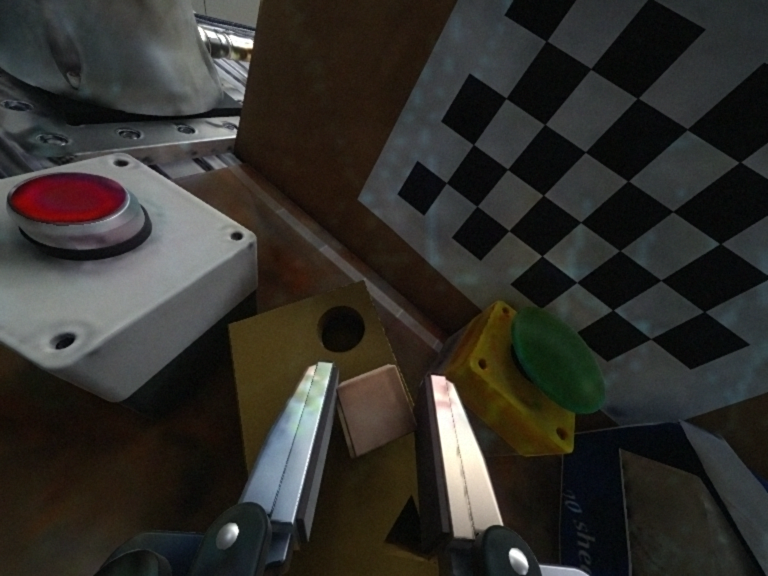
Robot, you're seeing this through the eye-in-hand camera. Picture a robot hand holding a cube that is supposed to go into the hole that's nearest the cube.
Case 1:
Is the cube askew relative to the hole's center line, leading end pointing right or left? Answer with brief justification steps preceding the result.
Leading end at (373, 399)
10 mm back along its center line: (375, 403)
If it were straight, that would be at (373, 398)
The difference has a component of 1.9 px right
At about 2.99 px/mm, that's 1.9 / 2.99 = 0.6 mm
Its rear end leans asin(0.6 / 10) = 3° that way, so its leading end points left
Final answer: Left

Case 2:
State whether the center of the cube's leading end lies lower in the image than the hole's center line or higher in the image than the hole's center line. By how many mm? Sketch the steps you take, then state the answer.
Leading end at (373, 399), hole at (369, 415)
Gap along the axis ≈ 6.0 mm
Pushed straight in, it lands at (373, 399)
Its miss has a component of 16.2 px toward the top of the picture
Scale that way ≈ 2.85 px/mm
Offset = 16.2 / 2.85 = 5.7 mm
Final answer: Higher, 5.7 mm

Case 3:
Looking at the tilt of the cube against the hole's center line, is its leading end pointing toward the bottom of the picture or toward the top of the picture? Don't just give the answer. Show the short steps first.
Leading end at (373, 399)
10 mm back along its center line: (375, 403)
If it were straight, that would be at (373, 398)
The difference has a component of 5.2 px toward the bottom of the picture
At about 3.29 px/mm, that's 5.2 / 3.29 = 1.6 mm
Its rear end leans asin(1.6 / 10) = 9° that way, so its leading end points toward the top of the picture
Final answer: Up

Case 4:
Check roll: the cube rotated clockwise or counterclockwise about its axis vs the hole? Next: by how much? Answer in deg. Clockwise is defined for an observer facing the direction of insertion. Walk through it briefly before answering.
Across its leading end, its midline runs from (348, 409) to (397, 389)
Matched to the hole, that would run from (348, 409) to (397, 388)
So it's rolled about 1° clockwise
Final answer: Clockwise, 1°

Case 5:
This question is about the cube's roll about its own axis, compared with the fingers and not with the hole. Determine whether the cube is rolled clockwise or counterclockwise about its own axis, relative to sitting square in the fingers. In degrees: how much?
Counterclockwise, 26°

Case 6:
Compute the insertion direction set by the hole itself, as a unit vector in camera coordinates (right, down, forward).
[-0.03, 0.43, 0.90]

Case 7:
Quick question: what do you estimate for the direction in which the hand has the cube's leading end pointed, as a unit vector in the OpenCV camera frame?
[-0.09, 0.28, 0.96]
